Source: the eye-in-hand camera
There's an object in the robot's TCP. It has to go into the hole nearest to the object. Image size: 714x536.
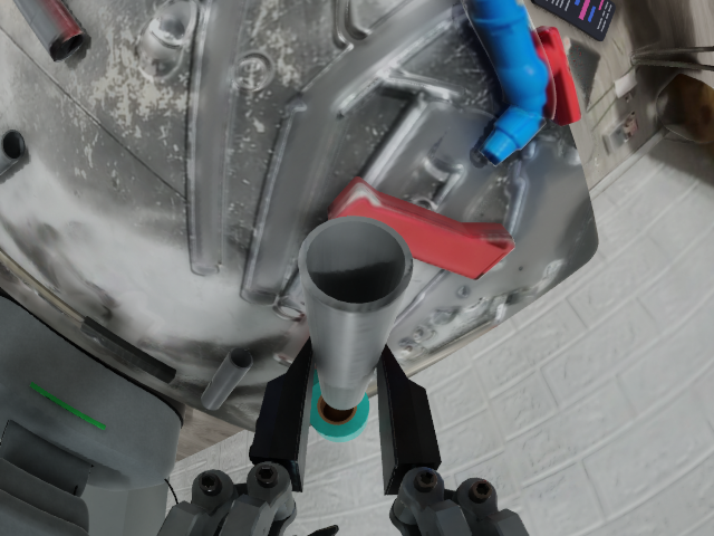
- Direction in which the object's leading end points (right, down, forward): [-0.06, 0.55, 0.83]
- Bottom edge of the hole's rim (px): (336, 422)

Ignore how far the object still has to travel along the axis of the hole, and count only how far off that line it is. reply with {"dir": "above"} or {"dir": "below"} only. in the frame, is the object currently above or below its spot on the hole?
{"dir": "below"}

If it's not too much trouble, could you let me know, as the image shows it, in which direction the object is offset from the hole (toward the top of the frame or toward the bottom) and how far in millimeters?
Toward the bottom of the frame, 6.1 mm
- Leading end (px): (342, 388)
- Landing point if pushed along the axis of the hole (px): (347, 413)

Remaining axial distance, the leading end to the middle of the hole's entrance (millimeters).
Hard to tell when looking along the axis: about 61 to 88 mm. A look from the side would help.

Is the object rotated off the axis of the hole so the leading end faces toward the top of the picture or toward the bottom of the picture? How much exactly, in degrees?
3.8° up

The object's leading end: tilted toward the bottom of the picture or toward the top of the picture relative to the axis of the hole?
Up

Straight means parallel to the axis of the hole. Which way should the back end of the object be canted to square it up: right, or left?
It should be canted left.

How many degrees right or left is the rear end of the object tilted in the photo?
3.9° right.
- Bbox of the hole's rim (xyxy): [320, 390, 353, 421]
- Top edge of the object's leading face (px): (343, 368)

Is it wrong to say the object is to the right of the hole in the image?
No

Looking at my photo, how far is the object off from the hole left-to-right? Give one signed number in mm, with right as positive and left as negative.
+7.6 mm
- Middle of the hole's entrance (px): (337, 405)
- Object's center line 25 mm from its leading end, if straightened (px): (340, 374)
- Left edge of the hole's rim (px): (320, 405)
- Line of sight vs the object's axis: 12.3°
